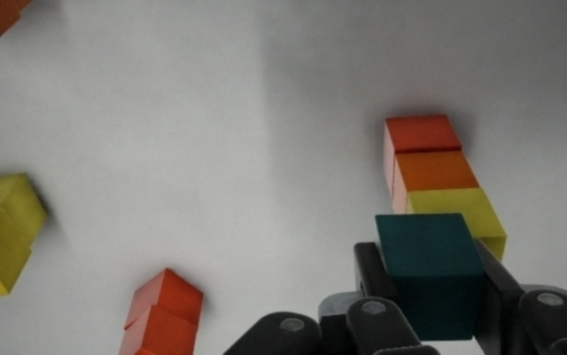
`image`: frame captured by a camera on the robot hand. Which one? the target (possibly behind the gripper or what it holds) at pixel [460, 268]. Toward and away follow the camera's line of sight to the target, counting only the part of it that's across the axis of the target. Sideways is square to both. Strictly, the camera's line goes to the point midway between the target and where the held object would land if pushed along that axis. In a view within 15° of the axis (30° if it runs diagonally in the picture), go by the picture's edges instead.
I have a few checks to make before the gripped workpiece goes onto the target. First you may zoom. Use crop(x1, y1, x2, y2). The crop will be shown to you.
crop(257, 45, 567, 355)
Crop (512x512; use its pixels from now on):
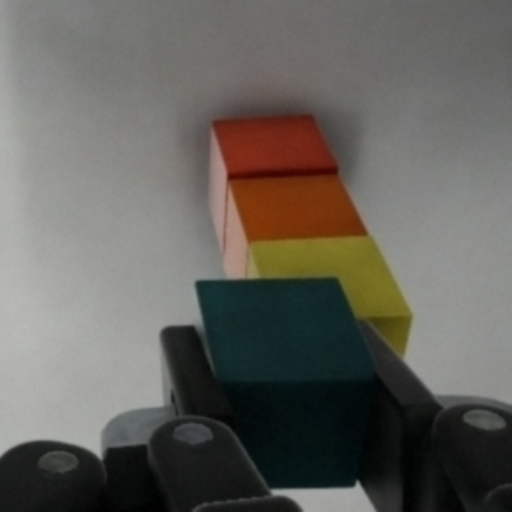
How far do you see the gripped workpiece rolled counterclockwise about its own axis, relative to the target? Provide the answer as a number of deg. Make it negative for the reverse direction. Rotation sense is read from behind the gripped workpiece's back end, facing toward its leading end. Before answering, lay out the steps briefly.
Across its leading end, its midline runs from (189, 333) to (328, 330)
Matched to the target, that would run from (188, 335) to (328, 328)
So it's rolled about 2° clockwise
Answer: -2
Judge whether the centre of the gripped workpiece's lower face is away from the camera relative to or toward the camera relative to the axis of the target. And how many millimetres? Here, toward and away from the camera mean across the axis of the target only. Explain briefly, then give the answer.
Leading end at (258, 332), target at (336, 369)
Gap along the axis ≈ 2.2 mm
Pushed straight on, it lands at (256, 324)
Its miss has a component of 65.4 px toward the camera
Scale that way ≈ 3.89 px/mm
Offset = 65.4 / 3.89 = 16.8 mm
Answer: toward, 16.8 mm
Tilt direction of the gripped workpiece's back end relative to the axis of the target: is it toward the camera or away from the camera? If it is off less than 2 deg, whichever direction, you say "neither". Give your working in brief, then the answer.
If it were straight, the gripped workpiece would be seen about 43° from end-on
It's seen about 43° from end-on
Its back end leans 43 - 43 = 0°
Answer: neither
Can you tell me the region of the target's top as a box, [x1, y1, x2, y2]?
[263, 314, 415, 419]
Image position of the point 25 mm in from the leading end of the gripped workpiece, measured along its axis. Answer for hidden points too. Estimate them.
(289, 435)
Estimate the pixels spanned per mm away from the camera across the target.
3.7
